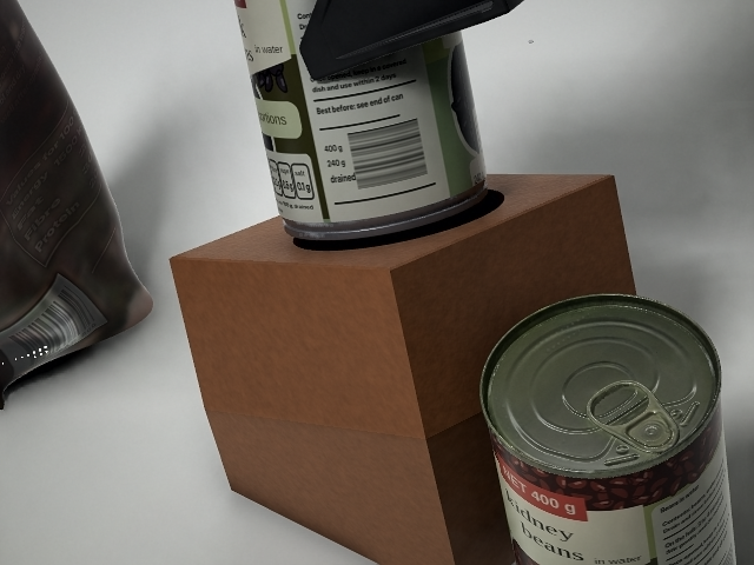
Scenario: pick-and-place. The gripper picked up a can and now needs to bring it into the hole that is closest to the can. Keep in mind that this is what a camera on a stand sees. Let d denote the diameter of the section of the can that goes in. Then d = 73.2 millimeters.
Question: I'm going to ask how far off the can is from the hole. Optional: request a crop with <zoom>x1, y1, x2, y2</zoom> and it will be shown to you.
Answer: <zoom>190, 0, 600, 410</zoom>
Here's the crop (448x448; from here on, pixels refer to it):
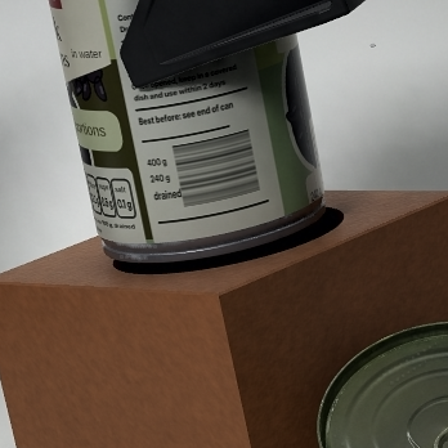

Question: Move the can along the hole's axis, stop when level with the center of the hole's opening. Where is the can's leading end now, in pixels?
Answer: (216, 238)

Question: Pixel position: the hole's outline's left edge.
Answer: (112, 263)

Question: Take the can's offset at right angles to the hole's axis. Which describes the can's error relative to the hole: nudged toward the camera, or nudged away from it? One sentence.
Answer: It's nudged away from the camera.

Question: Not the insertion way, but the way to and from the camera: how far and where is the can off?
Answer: 4.2 mm too far from the camera

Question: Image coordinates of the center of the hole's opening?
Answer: (228, 238)

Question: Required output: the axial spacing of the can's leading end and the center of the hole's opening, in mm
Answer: 3.3 mm

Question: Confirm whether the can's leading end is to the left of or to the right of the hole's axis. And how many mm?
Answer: left, 3.5 mm

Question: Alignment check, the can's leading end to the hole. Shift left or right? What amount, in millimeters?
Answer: right, 3.5 mm

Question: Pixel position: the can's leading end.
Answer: (214, 228)

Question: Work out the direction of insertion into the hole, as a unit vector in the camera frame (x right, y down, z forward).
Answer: [0.20, 0.95, 0.23]

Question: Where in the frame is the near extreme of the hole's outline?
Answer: (233, 264)

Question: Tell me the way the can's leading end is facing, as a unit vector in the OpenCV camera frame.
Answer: [0.19, 0.95, 0.27]

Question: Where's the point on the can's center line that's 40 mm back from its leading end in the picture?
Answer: (190, 106)

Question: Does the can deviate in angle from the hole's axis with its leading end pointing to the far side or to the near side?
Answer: far side
